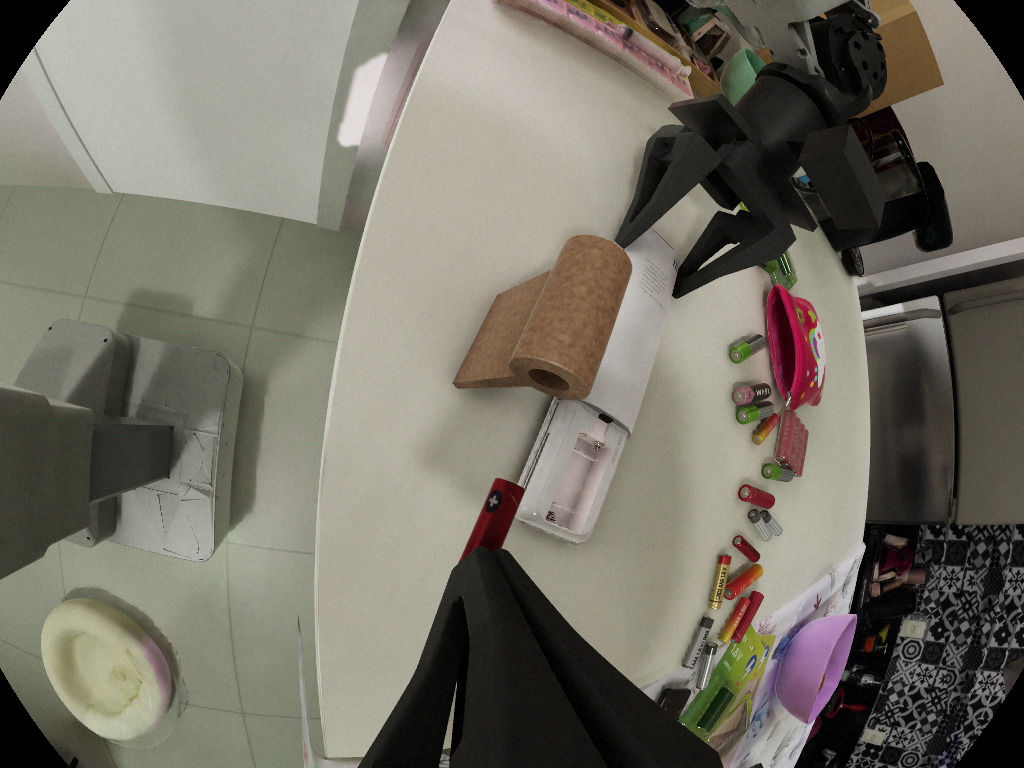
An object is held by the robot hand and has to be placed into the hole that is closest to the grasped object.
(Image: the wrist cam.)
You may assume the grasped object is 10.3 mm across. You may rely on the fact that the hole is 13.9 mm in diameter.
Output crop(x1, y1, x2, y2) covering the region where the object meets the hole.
crop(370, 310, 640, 580)
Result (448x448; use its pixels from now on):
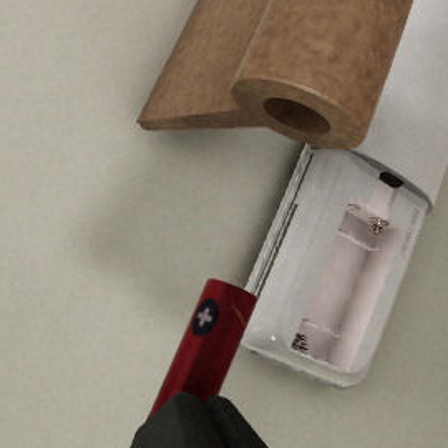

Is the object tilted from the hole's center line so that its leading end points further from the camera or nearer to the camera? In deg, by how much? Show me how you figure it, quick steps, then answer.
If it were straight, the object would be seen about 85° from end-on
It's seen about 83° from end-on
Its tail end leans 85 - 83 = 2° nearer to the camera, so its leading end points further from the camera
Final answer: further, 2°

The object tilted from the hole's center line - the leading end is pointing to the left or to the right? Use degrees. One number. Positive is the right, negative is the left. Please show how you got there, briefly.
Leading end at (235, 282)
20 mm back along its center line: (193, 381)
If it were straight, that would be at (192, 381)
The difference has a component of 1.1 px to the right
At about 5.55 px/mm, that's 1.1 / 5.55 = 0.2 mm
Its tail end leans asin(0.2 / 20) = 1° that way, so its leading end points to the left
Final answer: -1

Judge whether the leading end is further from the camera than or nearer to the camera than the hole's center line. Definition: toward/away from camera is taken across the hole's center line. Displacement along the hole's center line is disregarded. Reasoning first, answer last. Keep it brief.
Leading end at (235, 282), hole at (296, 116)
Gap along the axis ≈ 32.6 mm
Pushed straight in, it lands at (300, 128)
Its miss has a component of 9.2 px further from the camera
Scale that way ≈ 1.79 px/mm
Offset = 9.2 / 1.79 = 5.1 mm
Final answer: further

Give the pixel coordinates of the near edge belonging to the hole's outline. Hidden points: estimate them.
(301, 103)

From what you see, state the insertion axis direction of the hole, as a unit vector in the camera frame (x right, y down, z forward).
[0.39, -0.87, 0.31]

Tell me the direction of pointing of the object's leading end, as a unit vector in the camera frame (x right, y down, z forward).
[0.38, -0.86, 0.33]

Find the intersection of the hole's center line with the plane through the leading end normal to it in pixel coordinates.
(228, 276)
